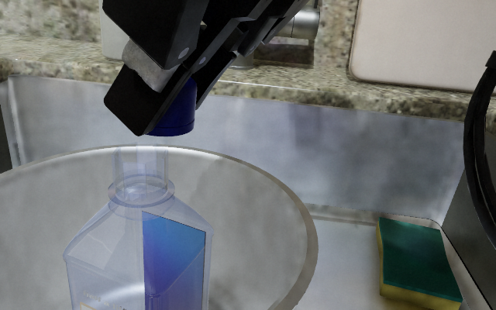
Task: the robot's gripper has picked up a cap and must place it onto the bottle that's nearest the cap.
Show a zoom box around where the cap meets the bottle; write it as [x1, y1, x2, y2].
[90, 50, 240, 200]
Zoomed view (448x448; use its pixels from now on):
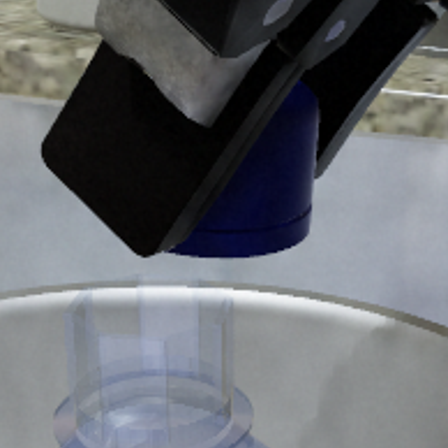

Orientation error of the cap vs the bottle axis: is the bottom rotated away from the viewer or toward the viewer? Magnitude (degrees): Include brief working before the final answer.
If it were straight, the cap would be seen about 70° from end-on
It's seen about 68° from end-on
Its upper end leans 70 - 68 = 2° toward the viewer, so its bottom points away from the viewer
Answer: away, 2°

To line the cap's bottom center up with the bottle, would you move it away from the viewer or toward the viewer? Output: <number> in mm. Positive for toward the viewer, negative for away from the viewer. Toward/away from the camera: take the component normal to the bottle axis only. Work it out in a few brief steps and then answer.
Bottom at (208, 217), bottle at (150, 304)
Gap along the axis ≈ 14.4 mm
Pushed straight on, it lands at (209, 301)
Its miss has a component of 2.4 px away from the viewer
Scale that way ≈ 2.61 px/mm
Offset = 2.4 / 2.61 = 0.9 mm
Answer: 0.9

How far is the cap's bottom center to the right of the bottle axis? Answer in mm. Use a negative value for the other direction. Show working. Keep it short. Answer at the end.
Bottom at (208, 217), bottle at (150, 304)
Gap along the axis ≈ 14.4 mm
Pushed straight on, it lands at (209, 301)
Its miss has a component of 58.7 px to the right
Scale that way ≈ 6.45 px/mm
Offset = 58.7 / 6.45 = 9.1 mm
Answer: 9.1

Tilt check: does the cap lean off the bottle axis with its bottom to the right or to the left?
left

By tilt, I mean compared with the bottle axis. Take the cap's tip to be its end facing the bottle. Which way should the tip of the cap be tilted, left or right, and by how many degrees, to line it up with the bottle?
Right, 3 degrees

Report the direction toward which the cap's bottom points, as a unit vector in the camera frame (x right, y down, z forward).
[-0.15, 0.89, 0.42]
